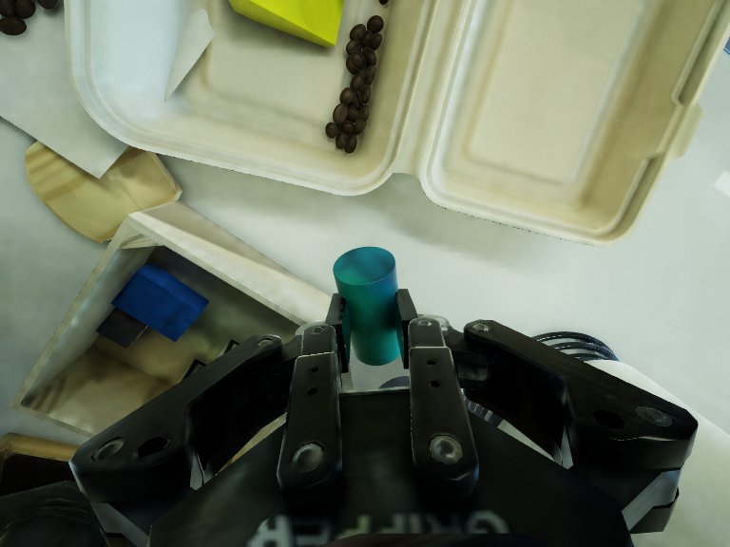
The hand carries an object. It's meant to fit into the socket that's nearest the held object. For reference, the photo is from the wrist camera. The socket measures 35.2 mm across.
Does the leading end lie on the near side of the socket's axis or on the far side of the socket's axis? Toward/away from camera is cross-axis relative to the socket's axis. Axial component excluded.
Far side

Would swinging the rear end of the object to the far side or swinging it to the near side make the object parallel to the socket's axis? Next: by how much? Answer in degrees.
Far side, 20 deg

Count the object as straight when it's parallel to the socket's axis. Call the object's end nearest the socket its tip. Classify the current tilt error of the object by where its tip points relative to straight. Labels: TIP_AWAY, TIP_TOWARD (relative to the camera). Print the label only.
TIP_AWAY

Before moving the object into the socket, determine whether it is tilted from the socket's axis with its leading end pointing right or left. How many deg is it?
Left, 11 deg

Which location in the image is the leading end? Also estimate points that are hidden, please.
x=377, y=344

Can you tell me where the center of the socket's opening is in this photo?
x=396, y=398

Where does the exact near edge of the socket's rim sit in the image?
x=406, y=418

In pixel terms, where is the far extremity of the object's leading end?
x=370, y=327

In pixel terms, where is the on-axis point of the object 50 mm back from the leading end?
x=366, y=278

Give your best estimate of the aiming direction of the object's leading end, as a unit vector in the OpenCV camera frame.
[0.14, 0.78, 0.62]

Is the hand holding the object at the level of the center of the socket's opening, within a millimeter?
No

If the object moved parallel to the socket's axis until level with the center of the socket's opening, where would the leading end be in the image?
x=401, y=389
